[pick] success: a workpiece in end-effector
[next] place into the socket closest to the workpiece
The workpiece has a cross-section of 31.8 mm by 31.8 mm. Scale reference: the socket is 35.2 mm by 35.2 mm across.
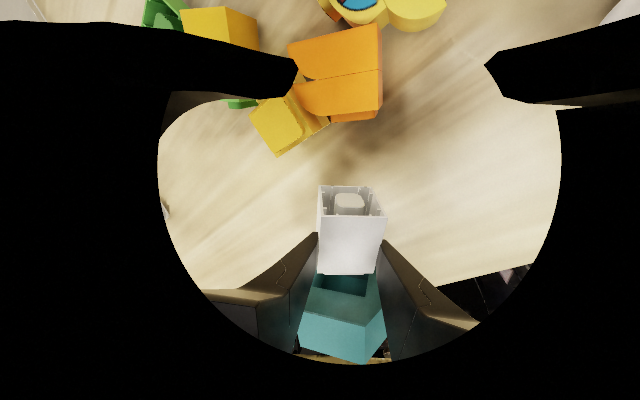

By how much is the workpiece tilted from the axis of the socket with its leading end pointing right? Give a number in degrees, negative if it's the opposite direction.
-8.2
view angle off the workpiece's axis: 44.7°
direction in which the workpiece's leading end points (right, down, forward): [-0.05, 0.86, 0.51]

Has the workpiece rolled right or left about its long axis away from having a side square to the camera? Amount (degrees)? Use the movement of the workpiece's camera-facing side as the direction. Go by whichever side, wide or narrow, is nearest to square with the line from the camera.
13.2° right
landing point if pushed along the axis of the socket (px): [341, 268]
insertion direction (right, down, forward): [0.09, 0.88, 0.46]

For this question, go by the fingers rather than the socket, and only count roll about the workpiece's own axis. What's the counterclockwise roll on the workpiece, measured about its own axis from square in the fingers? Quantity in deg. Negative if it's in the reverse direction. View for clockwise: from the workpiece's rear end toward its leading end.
9.5
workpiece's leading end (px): [341, 258]

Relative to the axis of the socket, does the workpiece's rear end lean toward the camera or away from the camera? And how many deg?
3.1° toward
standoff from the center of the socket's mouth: 9 mm
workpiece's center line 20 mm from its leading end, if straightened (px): [339, 232]
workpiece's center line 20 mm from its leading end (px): [344, 233]

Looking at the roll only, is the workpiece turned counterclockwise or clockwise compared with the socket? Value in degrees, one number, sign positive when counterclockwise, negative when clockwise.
20.1

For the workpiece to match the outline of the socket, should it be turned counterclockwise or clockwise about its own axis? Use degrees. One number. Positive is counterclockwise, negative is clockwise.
-20.1
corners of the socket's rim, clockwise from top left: [323, 247], [371, 254], [365, 297], [306, 285]
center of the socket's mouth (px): [341, 268]
